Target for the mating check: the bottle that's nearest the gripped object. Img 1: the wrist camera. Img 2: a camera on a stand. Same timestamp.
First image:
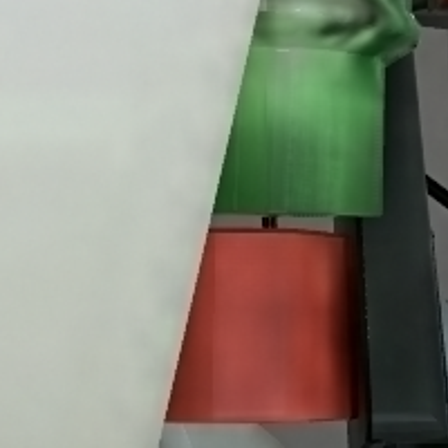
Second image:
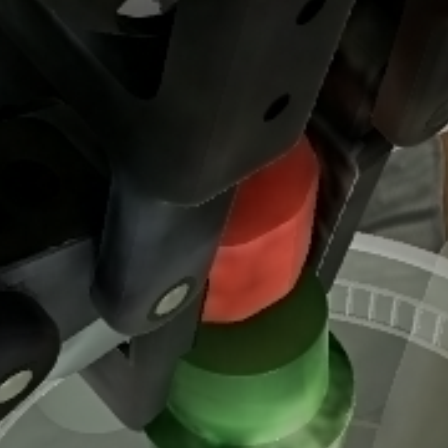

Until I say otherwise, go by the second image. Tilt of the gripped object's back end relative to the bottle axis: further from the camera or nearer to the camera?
nearer
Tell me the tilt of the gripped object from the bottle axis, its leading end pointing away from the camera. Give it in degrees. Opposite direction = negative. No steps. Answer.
5
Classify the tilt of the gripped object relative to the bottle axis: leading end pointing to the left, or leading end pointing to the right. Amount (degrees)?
4° left
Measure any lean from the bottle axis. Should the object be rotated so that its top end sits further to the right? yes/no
no
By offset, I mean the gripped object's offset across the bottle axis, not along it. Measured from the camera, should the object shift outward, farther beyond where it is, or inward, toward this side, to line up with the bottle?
Inward
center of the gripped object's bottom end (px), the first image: (238, 241)
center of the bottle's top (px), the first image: (268, 215)
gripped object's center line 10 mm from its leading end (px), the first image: (236, 361)
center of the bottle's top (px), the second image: (240, 306)
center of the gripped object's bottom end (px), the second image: (208, 242)
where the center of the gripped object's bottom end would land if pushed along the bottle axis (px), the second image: (209, 254)
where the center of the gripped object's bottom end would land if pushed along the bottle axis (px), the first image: (239, 216)
